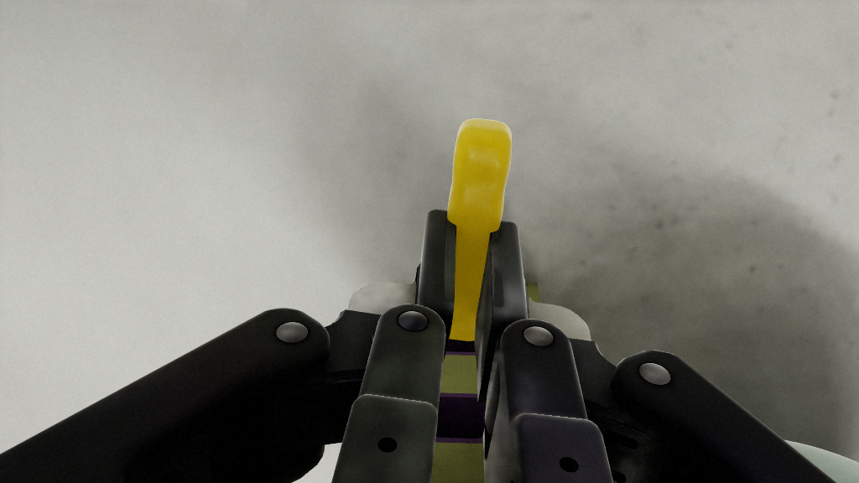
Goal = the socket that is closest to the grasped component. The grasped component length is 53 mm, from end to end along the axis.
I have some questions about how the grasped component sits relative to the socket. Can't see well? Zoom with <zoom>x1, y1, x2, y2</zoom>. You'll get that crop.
<zoom>320, 93, 710, 483</zoom>
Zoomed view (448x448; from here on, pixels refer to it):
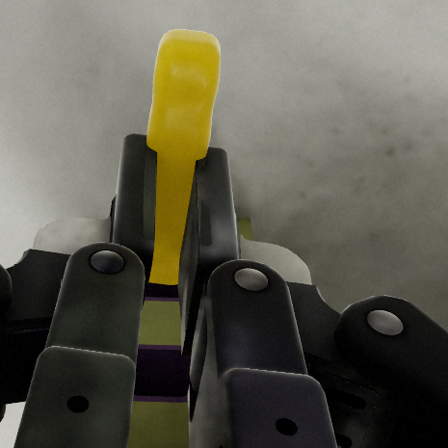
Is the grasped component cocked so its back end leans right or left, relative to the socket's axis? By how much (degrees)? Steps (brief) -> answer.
Leading end at [159, 273]
50 mm back along its center line: [189, 50]
If it were straight, that would be at [159, 37]
The difference has a component of 29.1 px right
At about 5.43 px/mm, that's 29.1 / 5.43 = 5.4 mm
Its back end leans asin(5.4 / 50) = 6° that way, so its leading end points left
Final answer: right, 6 degrees
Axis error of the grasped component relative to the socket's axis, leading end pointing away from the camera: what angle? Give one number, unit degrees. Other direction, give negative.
9
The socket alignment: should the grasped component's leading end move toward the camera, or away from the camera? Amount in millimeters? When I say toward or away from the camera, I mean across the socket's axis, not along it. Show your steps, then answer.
Leading end at [159, 273], socket at [158, 371]
Gap along the axis ≈ 22.1 mm
Pushed straight in, it lands at [159, 362]
Its miss has a component of 9.0 px away from the camera
Scale that way ≈ 2.65 px/mm
Offset = 9.0 / 2.65 = 3.4 mm
Final answer: toward, 3.4 mm
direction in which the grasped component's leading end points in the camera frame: [-0.08, 0.86, 0.50]
